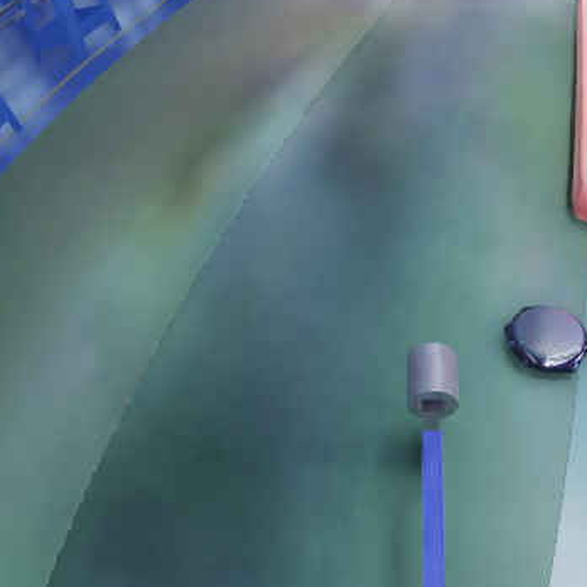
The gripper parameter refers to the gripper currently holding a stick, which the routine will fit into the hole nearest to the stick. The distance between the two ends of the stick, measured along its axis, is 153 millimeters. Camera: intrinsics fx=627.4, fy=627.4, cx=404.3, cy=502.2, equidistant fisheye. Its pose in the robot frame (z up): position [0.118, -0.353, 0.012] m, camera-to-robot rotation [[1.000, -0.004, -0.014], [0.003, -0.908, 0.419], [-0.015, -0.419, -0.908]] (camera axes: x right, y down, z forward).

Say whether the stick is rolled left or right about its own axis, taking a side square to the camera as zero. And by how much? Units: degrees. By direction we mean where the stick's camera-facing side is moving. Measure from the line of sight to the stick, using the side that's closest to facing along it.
Hard to tell from this view: probably between 28.0 deg left and 9.0 deg right. A closer look or another angle would help.

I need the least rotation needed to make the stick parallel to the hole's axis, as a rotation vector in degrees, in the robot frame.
[0, 0, 0]

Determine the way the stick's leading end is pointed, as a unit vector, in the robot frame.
[0.00, 1.00, 0.00]

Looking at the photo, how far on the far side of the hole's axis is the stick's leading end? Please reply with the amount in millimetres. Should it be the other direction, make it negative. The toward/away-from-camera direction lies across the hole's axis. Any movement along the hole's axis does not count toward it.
-0.4

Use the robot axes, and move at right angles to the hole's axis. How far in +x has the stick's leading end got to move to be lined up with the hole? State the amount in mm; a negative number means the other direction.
0.6

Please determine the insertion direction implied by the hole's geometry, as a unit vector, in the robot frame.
[0.00, 1.00, 0.00]
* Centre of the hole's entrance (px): (432, 405)
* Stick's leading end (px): (431, 431)
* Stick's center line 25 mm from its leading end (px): (432, 484)
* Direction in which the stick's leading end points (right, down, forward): [0.00, -0.91, 0.42]
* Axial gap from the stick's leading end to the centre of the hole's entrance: 13.1 mm
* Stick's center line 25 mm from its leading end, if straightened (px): (432, 485)
